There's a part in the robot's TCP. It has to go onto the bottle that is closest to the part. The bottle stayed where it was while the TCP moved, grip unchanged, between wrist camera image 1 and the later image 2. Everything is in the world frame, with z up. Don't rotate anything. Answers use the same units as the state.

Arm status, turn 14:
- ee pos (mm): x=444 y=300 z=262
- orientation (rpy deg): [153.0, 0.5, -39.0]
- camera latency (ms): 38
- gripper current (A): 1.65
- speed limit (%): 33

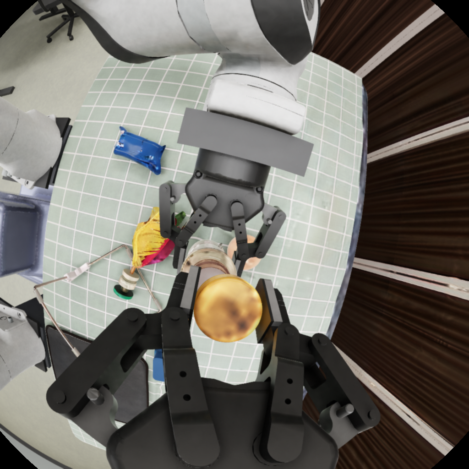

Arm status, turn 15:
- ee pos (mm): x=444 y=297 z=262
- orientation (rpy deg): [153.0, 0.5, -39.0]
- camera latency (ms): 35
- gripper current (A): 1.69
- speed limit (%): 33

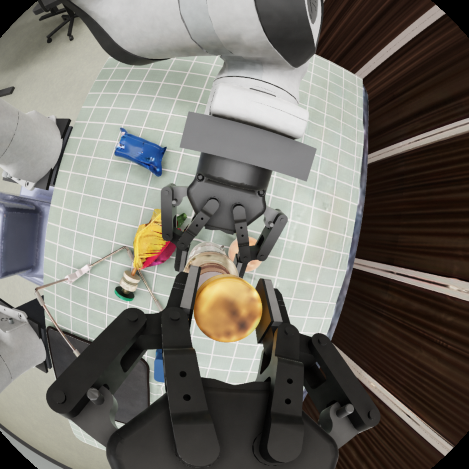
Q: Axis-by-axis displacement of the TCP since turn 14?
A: x=0 y=-3 z=0
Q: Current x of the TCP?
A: 444
